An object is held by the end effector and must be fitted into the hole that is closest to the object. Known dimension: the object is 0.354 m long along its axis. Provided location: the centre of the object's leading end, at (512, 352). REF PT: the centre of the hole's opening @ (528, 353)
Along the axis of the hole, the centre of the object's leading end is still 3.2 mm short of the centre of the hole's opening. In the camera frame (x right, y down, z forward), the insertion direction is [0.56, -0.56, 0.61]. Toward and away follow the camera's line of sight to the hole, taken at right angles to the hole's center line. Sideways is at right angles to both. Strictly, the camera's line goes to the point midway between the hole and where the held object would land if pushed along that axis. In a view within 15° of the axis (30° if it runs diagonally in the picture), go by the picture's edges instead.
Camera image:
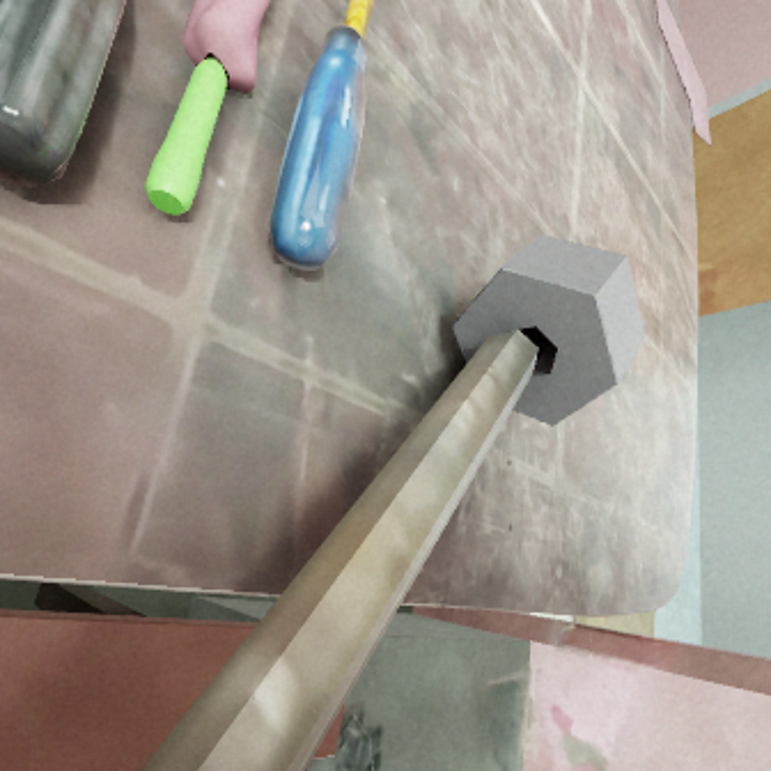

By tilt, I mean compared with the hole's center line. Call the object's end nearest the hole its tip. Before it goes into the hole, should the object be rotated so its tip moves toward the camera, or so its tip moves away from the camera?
It should be rotated so its tip moves toward the camera.
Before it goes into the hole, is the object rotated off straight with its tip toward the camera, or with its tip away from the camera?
It's rotated with its tip away from the camera.
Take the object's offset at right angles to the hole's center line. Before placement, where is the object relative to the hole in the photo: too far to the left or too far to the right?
It's too far to the left.
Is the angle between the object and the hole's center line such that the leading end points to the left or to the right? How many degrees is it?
Left, 4°
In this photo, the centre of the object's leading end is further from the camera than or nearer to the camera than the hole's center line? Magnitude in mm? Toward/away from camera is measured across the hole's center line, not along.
Further, 2.4 mm
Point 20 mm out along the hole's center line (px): (507, 378)
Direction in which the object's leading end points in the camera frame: [0.46, -0.54, 0.71]
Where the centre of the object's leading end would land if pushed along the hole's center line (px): (516, 349)
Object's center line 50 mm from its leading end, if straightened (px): (449, 423)
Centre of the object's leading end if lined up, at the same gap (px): (525, 356)
